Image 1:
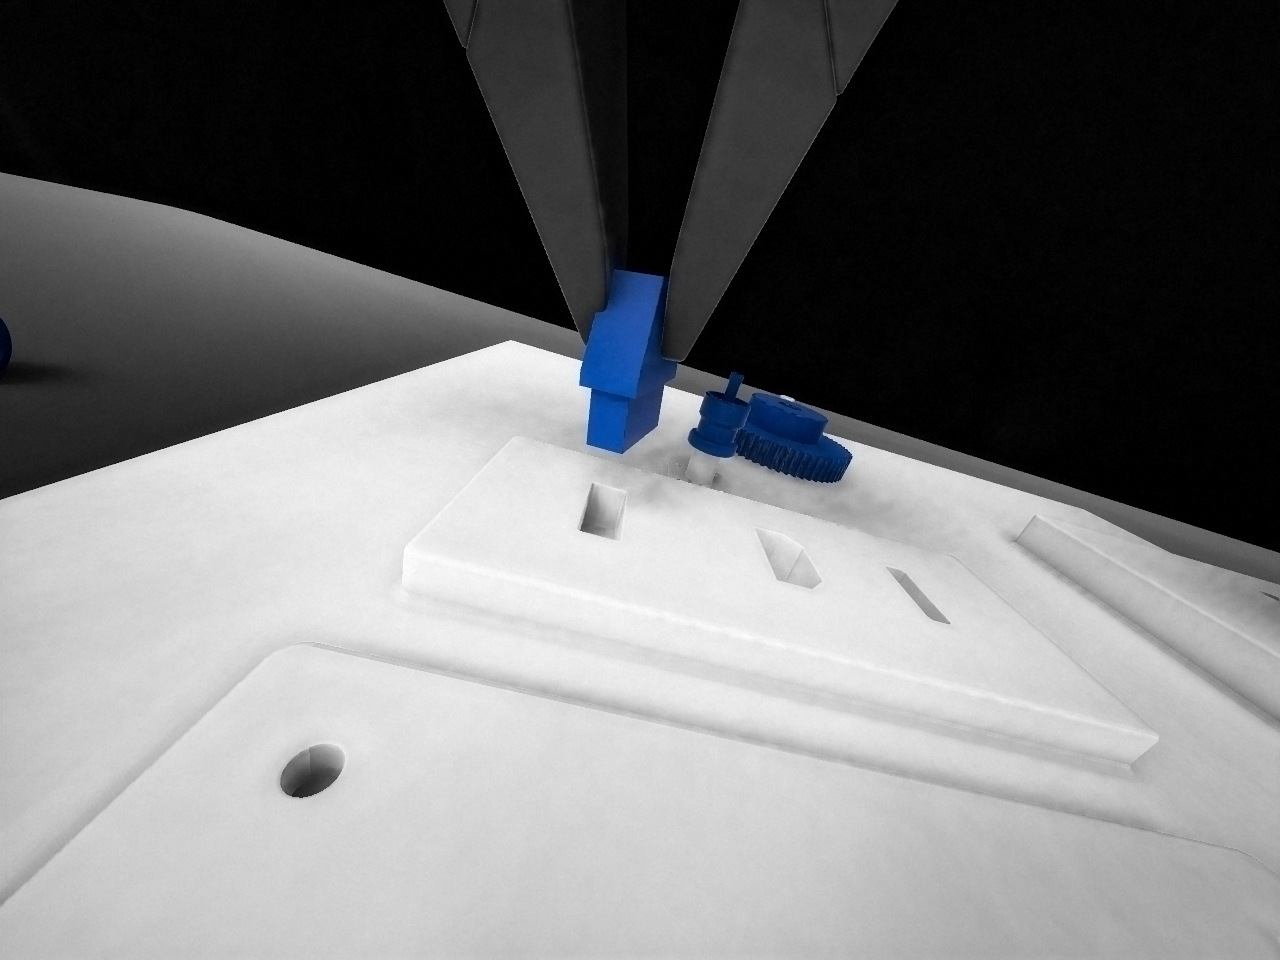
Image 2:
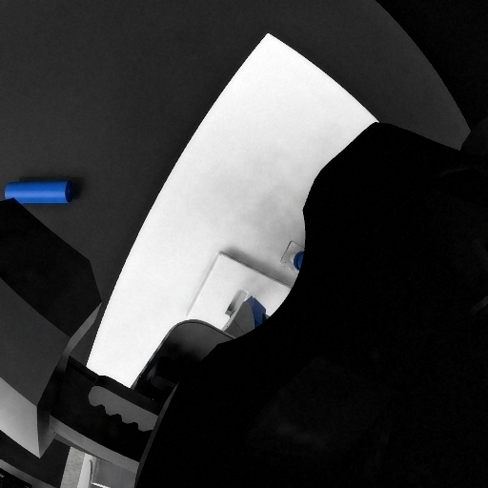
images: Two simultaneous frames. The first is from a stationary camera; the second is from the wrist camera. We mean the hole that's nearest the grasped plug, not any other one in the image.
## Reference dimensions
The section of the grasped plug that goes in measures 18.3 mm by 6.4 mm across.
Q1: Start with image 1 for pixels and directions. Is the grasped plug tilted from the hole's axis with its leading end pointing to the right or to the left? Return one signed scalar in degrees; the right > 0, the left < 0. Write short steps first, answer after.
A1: Leading end at (625, 434)
20 mm back along its center line: (640, 316)
If it were straight, that would be at (657, 320)
The difference has a component of 16.9 px to the left
At about 6.25 px/mm, that's 16.9 / 6.25 = 2.7 mm
Its back end leans asin(2.7 / 20) = 8° that way, so its leading end points to the right
Answer: 8
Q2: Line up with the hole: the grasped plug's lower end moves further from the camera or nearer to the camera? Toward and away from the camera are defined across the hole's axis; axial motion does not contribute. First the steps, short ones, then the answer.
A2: Image 1: leading end at (625, 434), hole at (605, 508)
Image 2: leading end at (243, 309), hole at (236, 303)
Let g be the gap along the axis, d the offset away from image 1's camera, and s the offset to the right in image 1
s ≈ -0.2 mm
In image 1 it looks 13.7 mm out along the axis: 0.88 g + 0.47 d = 13.7
In image 2 it looks 1.8 mm across the axis (right is positive): 0.87 d + 0.49 s = 1.8
Solving: g = 14.4 mm, d = 2.2 mm
Answer: nearer
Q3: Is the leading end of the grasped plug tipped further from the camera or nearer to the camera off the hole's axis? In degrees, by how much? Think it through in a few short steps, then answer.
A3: If it were straight, the grasped plug would be seen about 72° from end-on
It's seen about 71° from end-on
Its back end leans 72 - 71 = 1° nearer to the camera, so its leading end points further from the camera
Answer: 1° further
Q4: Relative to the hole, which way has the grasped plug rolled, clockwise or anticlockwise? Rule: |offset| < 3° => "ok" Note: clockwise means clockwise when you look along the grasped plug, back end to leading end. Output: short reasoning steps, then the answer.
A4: Across its leading end, its midline runs from (609, 429) to (641, 438)
Matched to the hole, that would run from (607, 431) to (642, 436)
So it's rolled about 18° clockwise
Answer: clockwise
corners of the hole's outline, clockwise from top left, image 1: (592, 481), (627, 491), (620, 540), (577, 529)
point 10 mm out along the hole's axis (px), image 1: (618, 460)
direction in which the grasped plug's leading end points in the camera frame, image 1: [-0.14, 0.89, 0.43]
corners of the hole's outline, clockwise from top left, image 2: (238, 288), (248, 292), (234, 317), (224, 313)
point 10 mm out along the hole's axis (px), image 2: (240, 309)
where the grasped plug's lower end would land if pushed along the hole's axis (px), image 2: (238, 300)
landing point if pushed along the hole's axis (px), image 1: (605, 502)
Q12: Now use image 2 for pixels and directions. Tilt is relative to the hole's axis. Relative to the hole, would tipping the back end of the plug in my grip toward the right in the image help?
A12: Yes
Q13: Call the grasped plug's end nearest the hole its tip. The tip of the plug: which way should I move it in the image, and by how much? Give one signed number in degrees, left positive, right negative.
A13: 8°
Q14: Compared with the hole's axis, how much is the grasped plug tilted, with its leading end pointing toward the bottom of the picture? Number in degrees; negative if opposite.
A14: 2
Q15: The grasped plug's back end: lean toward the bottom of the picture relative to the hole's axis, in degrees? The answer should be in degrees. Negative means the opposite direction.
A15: -2
